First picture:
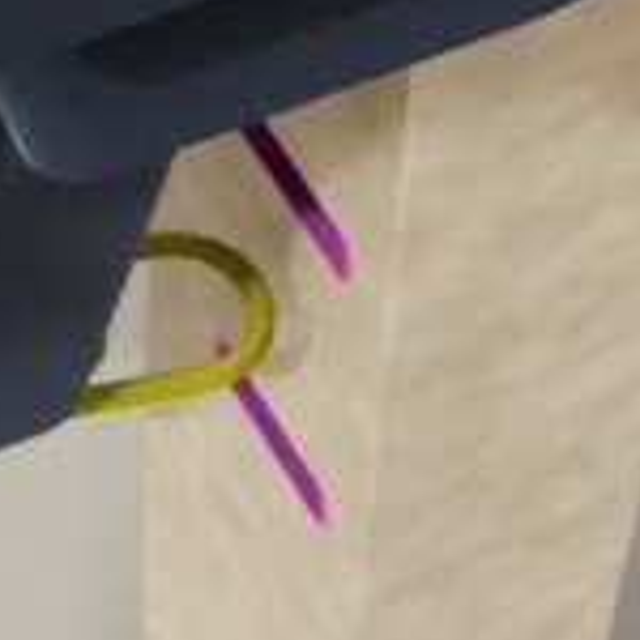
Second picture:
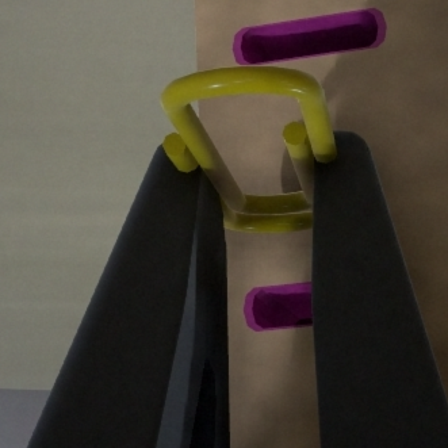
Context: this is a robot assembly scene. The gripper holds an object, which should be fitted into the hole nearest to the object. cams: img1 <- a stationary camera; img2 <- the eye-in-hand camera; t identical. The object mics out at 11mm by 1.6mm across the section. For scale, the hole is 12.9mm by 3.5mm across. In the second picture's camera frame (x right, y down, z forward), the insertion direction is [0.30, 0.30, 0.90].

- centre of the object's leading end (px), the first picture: (271, 295)
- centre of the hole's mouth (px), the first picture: (286, 176)
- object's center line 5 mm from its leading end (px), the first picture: (183, 310)
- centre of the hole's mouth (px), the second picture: (324, 302)
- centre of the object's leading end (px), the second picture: (287, 224)
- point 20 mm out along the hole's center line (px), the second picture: (260, 248)
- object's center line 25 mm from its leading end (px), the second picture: (261, 168)
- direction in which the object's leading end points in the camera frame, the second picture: [0.13, 0.22, 0.97]
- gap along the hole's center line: 2 mm
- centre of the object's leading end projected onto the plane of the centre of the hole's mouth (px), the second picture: (293, 229)
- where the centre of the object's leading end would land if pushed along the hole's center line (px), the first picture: (302, 282)
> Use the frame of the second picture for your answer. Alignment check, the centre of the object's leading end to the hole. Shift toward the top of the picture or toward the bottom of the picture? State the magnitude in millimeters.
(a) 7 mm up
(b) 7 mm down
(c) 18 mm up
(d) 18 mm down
b
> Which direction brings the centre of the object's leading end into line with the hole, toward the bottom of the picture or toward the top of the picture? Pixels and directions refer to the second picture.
down
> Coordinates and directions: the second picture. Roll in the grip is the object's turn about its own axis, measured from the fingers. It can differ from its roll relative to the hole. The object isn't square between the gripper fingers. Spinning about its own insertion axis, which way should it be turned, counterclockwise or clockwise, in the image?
clockwise
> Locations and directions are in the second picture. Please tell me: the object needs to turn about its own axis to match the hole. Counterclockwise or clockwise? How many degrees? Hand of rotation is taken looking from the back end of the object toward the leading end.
0 degrees
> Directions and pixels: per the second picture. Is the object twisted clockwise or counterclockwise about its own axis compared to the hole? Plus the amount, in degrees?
0 degrees
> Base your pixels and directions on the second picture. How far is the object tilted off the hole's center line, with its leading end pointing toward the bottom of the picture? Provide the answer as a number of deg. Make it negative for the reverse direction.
-6
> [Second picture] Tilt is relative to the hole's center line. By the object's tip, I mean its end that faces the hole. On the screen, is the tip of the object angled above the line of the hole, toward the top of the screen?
Yes
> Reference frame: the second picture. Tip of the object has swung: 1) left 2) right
1
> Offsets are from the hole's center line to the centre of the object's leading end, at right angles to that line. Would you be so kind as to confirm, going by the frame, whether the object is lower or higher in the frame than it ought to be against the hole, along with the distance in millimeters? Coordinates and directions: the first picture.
Lower, 6 mm
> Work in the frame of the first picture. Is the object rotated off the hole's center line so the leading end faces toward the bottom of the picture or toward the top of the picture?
down
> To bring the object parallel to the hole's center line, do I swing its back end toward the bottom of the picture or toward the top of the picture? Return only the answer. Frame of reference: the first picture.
down
